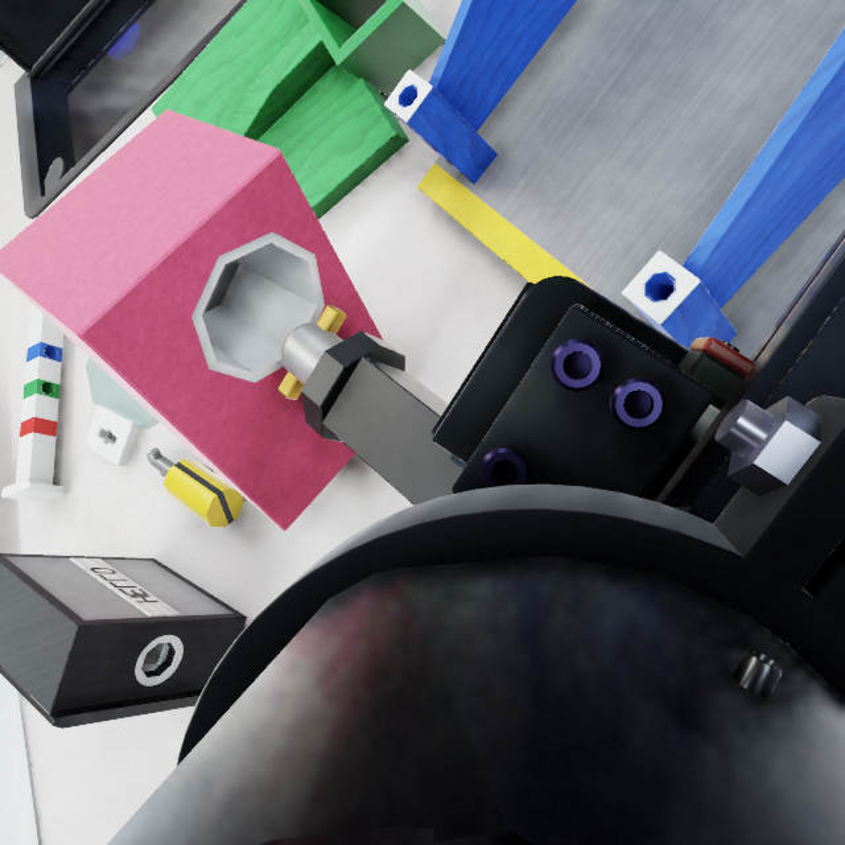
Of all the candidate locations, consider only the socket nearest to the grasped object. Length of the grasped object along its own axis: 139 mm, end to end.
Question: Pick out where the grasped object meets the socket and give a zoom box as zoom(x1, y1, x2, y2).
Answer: zoom(90, 80, 550, 540)
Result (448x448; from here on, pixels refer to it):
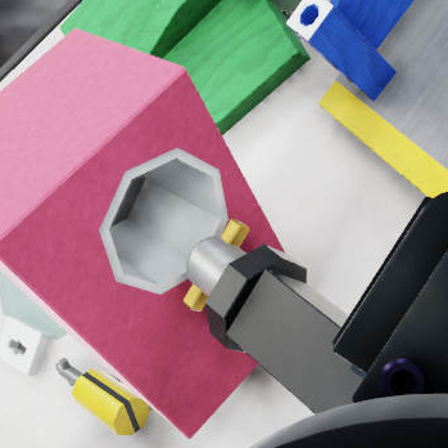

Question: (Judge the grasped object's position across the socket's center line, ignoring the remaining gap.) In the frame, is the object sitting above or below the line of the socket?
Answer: Below

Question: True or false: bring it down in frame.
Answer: False
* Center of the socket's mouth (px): [168, 224]

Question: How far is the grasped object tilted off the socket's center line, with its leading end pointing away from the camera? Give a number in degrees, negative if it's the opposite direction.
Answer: -5
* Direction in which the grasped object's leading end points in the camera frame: [-0.68, -0.54, 0.49]
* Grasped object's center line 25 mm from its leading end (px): [262, 303]
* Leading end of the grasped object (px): [206, 257]
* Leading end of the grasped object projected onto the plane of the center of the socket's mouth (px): [202, 255]

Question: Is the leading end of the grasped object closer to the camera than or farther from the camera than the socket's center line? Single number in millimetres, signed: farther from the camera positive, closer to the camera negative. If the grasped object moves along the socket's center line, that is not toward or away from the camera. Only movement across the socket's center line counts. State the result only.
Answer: 16

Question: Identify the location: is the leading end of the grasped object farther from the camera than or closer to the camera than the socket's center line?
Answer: Farther

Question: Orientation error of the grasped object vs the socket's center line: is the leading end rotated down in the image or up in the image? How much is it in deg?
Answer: 7° up
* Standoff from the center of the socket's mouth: 2 mm
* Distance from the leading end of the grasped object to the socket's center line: 17 mm
